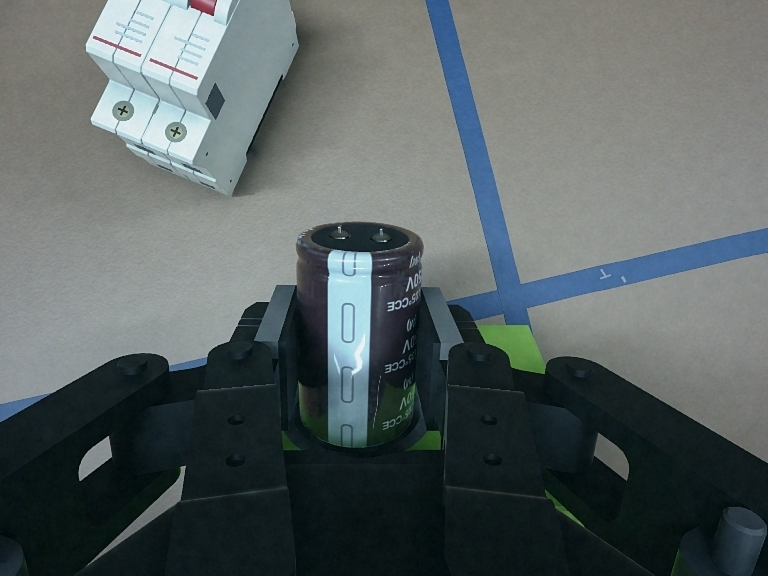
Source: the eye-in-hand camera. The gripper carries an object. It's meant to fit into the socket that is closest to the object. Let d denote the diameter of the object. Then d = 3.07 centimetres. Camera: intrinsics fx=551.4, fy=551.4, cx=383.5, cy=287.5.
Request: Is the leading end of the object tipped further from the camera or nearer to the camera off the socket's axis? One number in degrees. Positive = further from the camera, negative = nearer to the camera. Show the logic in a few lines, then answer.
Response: If it were straight, the object would be seen about 51° from end-on
It's seen about 55° from end-on
Its back end leans 55 - 51 = 4° further from the camera, so its leading end points nearer to the camera
So: -4

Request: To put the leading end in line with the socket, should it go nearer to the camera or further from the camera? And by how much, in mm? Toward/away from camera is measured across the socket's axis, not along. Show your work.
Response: Leading end at (356,414), socket at (357,408)
Gap along the axis ≈ 1.7 mm
Pushed straight in, it lands at (356,419)
Its miss has a component of 10.9 px nearer to the camera
Scale that way ≈ 2.32 px/mm
Offset = 10.9 / 2.32 = 4.7 mm
So: 4.7 mm further

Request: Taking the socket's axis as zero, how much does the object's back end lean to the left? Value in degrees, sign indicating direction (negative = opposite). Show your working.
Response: Leading end at (356,414)
50 mm back along its center line: (360,238)
If it were straight, that would be at (348,243)
The difference has a component of 11.8 px to the right
At about 4.23 px/mm, that's 11.8 / 4.23 = 2.8 mm
Its back end leans asin(2.8 / 50) = 3° that way, so its leading end points to the left
So: -3

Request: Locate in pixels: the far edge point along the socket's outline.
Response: (355,371)

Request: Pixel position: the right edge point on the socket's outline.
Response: (420,404)

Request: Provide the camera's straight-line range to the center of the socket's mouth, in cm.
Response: 15.9 cm

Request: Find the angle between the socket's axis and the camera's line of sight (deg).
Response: 51
